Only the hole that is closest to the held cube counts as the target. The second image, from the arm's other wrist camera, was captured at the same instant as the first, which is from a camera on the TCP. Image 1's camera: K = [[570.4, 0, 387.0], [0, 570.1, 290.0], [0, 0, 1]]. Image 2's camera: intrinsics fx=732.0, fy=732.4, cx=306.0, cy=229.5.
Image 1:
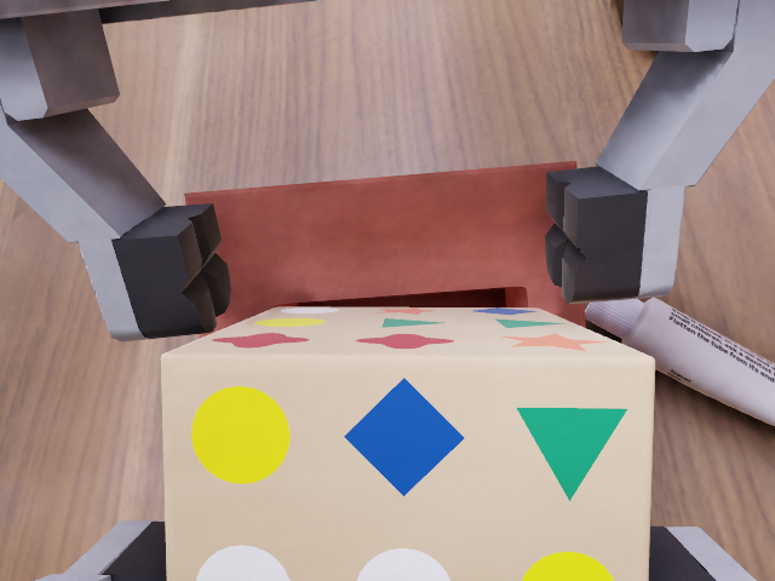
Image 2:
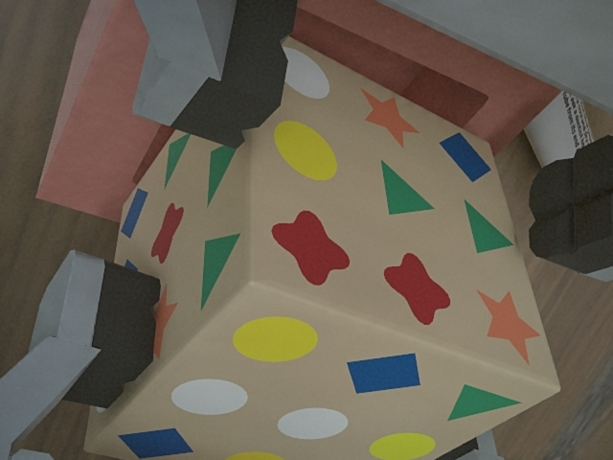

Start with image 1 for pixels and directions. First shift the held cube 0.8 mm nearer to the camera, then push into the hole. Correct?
Not yet. Turn the held cube 4.4° anticlockwise, as seen from its rear end. Then make that move, and slide it straight in.
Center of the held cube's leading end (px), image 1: (405, 437)
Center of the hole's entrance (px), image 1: (407, 420)
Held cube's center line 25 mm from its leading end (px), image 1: (405, 485)
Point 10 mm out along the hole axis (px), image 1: (407, 434)
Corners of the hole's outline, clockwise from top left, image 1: (271, 304), (526, 285), (542, 535), (293, 549)
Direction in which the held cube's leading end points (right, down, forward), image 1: [0.04, -0.07, 1.00]
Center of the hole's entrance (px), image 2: (302, 141)
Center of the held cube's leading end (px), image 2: (300, 174)
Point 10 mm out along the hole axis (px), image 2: (304, 174)
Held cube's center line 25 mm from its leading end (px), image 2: (305, 268)
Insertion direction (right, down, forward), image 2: [-0.04, -0.77, 0.64]
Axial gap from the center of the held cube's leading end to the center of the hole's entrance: 9.4 mm
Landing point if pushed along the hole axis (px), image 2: (298, 143)
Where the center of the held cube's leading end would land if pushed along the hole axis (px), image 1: (405, 424)
